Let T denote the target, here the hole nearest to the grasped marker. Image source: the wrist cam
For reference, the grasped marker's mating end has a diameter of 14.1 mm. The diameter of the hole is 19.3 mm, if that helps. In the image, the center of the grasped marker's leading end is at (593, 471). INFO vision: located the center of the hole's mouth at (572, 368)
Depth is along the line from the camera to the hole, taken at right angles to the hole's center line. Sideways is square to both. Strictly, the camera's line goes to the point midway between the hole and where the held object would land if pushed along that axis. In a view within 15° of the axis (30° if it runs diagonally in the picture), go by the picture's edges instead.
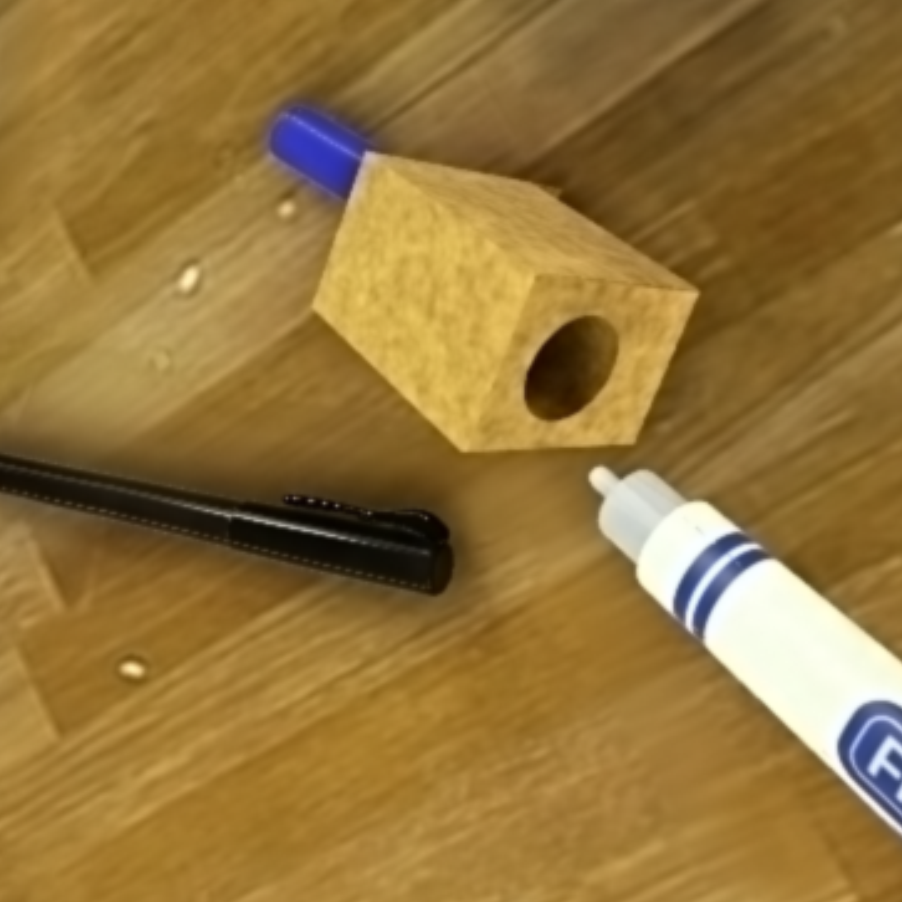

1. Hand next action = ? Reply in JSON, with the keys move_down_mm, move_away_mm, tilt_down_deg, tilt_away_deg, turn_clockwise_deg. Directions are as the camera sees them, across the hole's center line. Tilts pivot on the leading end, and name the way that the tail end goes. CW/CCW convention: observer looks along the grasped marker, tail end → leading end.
{"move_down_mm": -10.0, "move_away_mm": 4.3, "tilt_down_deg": -1, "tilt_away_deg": 1, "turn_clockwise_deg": 0}
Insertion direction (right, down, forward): [-0.63, -0.42, 0.65]
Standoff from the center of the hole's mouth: 18 mm
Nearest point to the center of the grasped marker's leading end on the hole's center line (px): (648, 428)
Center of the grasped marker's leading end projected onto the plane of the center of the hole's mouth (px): (519, 407)
